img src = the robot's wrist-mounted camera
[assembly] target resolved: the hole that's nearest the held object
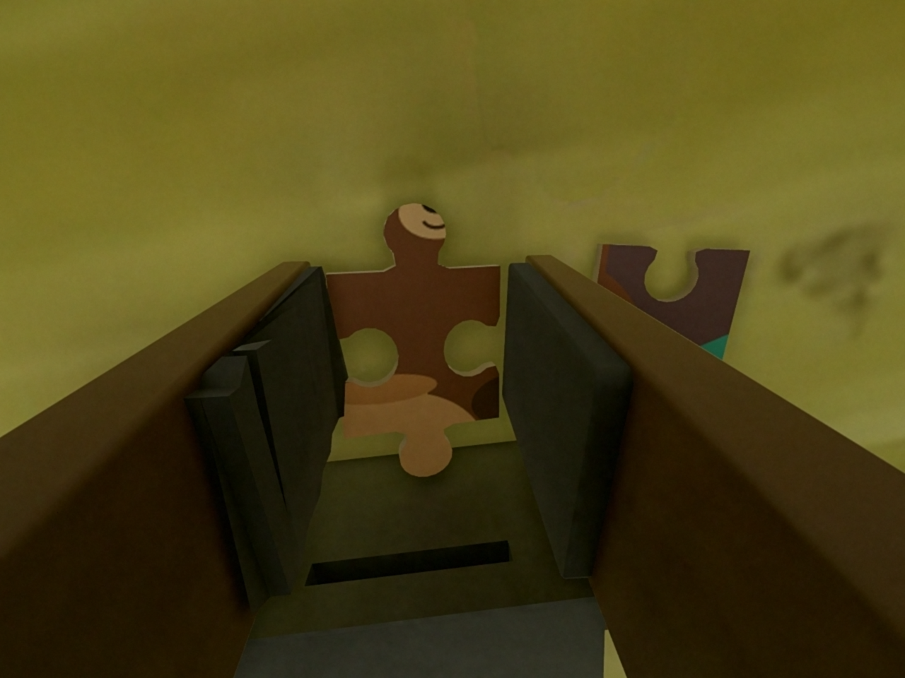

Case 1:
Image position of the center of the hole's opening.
x=410, y=562
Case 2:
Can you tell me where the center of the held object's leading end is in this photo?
x=426, y=472
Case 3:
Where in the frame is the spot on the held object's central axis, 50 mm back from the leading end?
x=412, y=203
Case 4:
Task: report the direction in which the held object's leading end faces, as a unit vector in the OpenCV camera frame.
[0.03, 0.96, 0.27]
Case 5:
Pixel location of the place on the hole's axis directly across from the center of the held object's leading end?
x=408, y=553
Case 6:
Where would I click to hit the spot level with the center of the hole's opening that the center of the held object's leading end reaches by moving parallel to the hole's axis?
x=427, y=479
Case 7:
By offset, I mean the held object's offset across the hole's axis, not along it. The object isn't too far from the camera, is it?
Yes, it is.
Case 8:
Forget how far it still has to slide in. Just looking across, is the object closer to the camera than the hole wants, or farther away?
farther away
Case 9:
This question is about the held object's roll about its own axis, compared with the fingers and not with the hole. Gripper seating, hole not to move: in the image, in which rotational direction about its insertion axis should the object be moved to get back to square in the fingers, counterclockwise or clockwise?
Clockwise
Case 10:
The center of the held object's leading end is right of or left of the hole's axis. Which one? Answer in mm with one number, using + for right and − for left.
4.9
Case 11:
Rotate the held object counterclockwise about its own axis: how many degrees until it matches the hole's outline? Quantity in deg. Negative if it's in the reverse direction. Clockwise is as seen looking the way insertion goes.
-10.1
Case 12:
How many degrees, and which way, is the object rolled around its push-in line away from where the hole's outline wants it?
10.1° counterclockwise.
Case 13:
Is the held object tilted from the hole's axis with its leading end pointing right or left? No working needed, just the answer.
Left
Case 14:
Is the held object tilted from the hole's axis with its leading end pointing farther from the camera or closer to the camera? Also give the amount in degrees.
Closer, 0.5 deg
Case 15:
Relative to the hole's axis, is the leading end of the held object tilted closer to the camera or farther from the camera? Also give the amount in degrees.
Closer, 0.5 deg
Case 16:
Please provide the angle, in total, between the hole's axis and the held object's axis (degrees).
4.1 deg
